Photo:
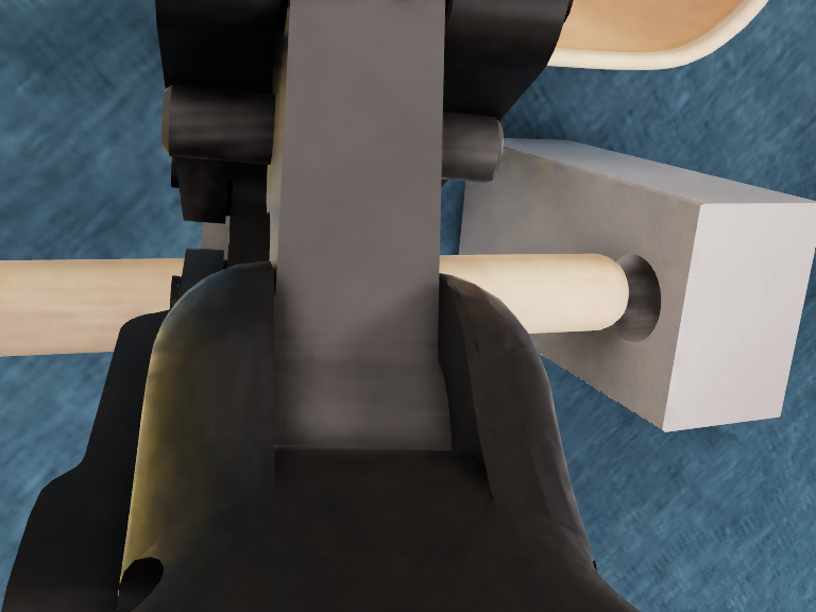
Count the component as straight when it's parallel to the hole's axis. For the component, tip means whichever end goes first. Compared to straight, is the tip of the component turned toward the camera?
Yes

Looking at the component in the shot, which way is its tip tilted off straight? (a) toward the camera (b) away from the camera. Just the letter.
a

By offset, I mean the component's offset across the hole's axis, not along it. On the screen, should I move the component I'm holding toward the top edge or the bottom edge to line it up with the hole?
bottom

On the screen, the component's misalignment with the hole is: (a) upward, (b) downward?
(a) upward

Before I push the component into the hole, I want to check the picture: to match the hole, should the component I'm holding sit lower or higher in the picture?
lower
